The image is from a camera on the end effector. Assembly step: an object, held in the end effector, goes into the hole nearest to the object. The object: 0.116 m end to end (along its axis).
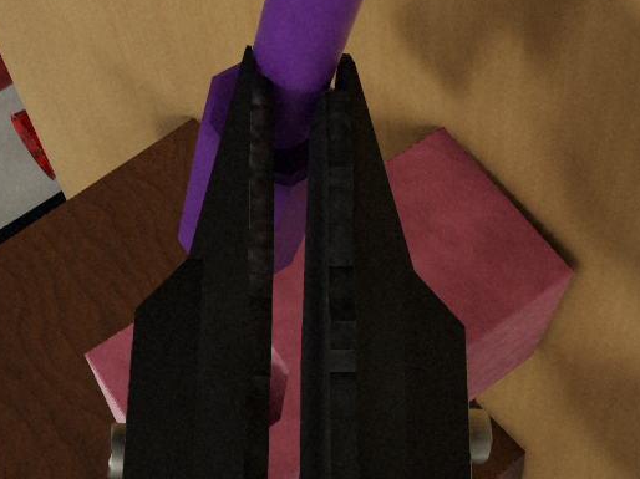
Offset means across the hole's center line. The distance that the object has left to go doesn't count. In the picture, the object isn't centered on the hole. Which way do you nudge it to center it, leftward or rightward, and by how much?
Leftward, 6.0 mm

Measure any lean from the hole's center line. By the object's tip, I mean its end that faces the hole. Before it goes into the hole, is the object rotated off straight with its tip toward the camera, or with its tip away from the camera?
It's rotated with its tip away from the camera.

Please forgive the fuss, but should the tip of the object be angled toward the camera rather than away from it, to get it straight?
Yes

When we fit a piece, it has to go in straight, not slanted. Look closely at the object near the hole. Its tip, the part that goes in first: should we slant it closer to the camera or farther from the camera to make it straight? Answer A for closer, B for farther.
A

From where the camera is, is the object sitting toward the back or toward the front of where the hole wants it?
back

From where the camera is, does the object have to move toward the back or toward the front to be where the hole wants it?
front

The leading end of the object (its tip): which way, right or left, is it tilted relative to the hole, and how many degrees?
Left, 9°

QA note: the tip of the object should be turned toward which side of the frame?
Right

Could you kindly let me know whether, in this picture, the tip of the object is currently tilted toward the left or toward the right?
The tip is tilted toward the left.
